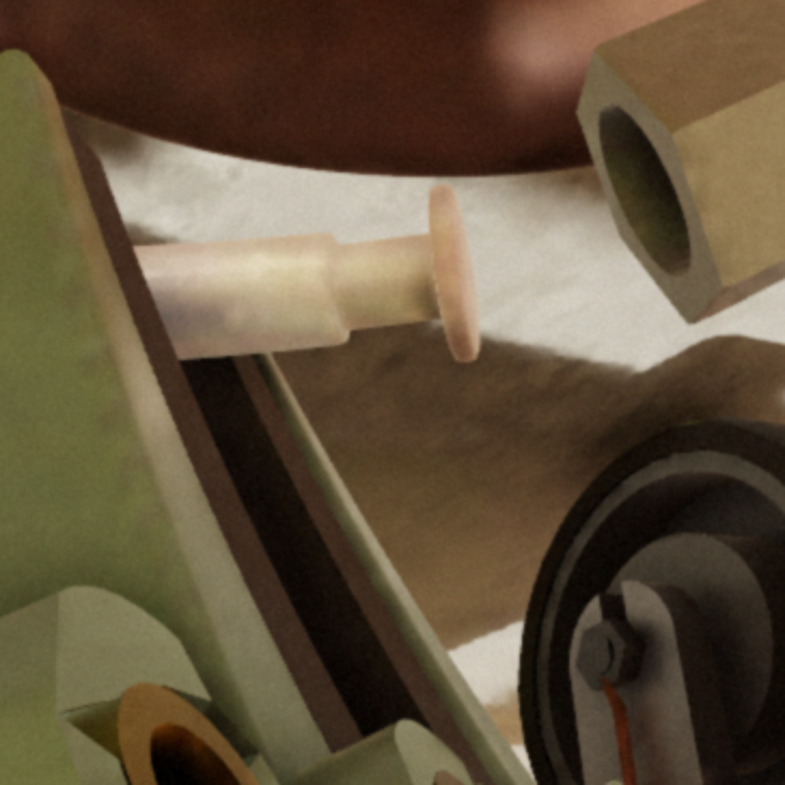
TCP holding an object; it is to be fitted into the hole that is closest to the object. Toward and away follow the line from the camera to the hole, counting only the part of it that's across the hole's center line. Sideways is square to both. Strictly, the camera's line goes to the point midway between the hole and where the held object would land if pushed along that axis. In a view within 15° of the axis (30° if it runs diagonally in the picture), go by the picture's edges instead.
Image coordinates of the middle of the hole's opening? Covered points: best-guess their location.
(642, 192)

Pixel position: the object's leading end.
(471, 270)

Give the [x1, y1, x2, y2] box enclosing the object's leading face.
[456, 182, 486, 359]

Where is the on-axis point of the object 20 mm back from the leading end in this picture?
(209, 299)

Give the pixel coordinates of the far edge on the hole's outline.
(618, 202)

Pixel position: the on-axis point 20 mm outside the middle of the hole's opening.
(403, 288)

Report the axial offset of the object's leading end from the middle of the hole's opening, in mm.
15.0 mm

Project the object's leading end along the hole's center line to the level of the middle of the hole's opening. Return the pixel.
(652, 194)

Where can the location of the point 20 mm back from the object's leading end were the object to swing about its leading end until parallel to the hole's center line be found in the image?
(213, 361)

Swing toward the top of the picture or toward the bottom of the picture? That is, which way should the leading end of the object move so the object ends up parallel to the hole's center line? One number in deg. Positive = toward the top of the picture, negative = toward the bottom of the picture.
+13

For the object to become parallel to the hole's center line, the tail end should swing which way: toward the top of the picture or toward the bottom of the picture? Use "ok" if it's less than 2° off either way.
Down

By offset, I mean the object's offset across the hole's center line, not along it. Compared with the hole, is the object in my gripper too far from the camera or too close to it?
It's too close to the camera.

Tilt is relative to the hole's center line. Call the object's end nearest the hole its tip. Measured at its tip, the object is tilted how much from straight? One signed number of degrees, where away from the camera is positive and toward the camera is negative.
-12°

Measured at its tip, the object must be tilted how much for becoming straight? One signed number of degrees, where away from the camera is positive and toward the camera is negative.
+12°

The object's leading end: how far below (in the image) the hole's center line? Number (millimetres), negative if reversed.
+0.5
